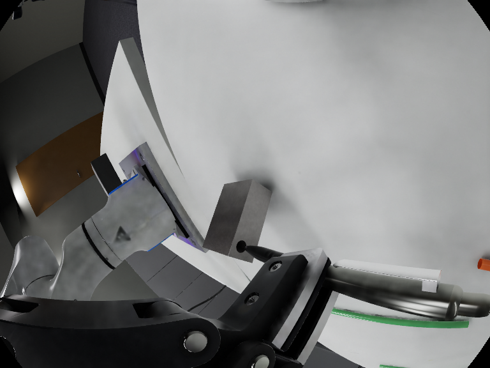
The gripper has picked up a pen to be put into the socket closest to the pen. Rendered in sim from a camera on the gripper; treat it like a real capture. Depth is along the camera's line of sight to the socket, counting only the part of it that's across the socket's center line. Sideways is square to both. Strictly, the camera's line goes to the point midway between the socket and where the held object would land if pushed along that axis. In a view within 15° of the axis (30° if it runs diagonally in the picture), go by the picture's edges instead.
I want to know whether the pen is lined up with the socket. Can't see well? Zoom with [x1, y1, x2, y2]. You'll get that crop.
[200, 190, 300, 290]
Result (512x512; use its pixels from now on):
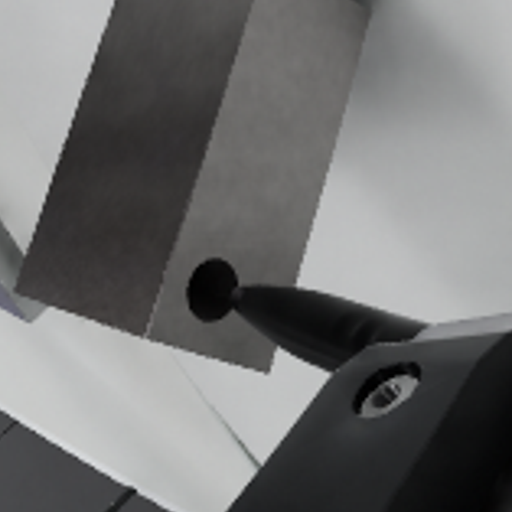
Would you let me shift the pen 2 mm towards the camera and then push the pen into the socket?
Not yet. That move goes the wrong way. Swing the pen's rear end 4° up in the image and 17° away from the camera, pivoting on its leading end. Move the pen 2 mm away from the camera. Then push it straight in.
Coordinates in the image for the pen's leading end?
x=240, y=298
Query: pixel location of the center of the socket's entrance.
x=213, y=290
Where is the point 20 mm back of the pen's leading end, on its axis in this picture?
x=303, y=322
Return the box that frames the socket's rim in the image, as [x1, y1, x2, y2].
[186, 258, 238, 322]
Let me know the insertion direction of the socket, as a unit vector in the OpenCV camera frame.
[-0.63, 0.10, 0.77]
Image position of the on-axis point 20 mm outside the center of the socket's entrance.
x=307, y=311
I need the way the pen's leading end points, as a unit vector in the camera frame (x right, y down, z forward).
[-0.37, 0.15, 0.92]
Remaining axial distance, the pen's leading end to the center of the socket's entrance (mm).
9 mm
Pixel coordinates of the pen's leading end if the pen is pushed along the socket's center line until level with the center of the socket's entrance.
x=202, y=289
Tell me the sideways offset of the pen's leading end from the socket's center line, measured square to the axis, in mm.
2
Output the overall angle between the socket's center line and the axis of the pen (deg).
17
